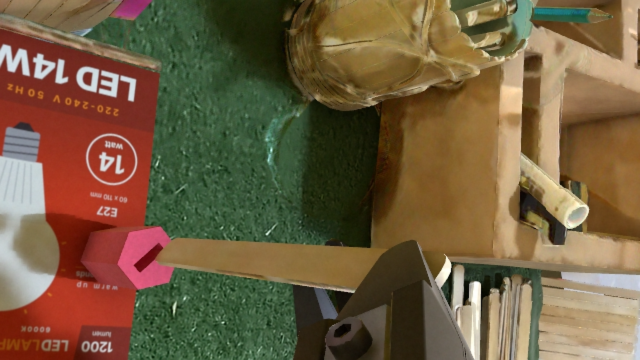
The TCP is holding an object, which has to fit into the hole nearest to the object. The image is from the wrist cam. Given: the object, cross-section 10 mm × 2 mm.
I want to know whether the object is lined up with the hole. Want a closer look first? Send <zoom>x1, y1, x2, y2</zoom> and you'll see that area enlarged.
<zoom>70, 190, 210, 330</zoom>
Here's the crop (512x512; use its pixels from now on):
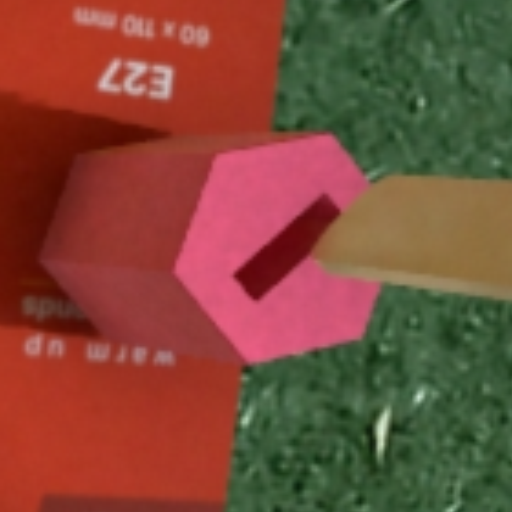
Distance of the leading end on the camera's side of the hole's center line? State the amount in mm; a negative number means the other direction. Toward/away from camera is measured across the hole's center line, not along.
+2
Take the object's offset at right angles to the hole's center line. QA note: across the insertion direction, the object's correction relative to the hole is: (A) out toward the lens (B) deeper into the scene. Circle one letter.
B
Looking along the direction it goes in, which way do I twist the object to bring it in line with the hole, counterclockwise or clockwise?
Twist it 6° clockwise.
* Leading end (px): (347, 223)
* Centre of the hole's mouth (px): (290, 247)
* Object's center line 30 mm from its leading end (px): (497, 238)
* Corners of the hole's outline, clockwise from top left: (231, 274), (325, 191), (348, 220), (255, 303)
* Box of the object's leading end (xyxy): [304, 179, 388, 268]
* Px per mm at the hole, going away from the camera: 10.4
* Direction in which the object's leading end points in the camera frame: [-0.57, 0.05, 0.82]
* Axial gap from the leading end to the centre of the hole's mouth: 17 mm
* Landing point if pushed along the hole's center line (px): (274, 220)
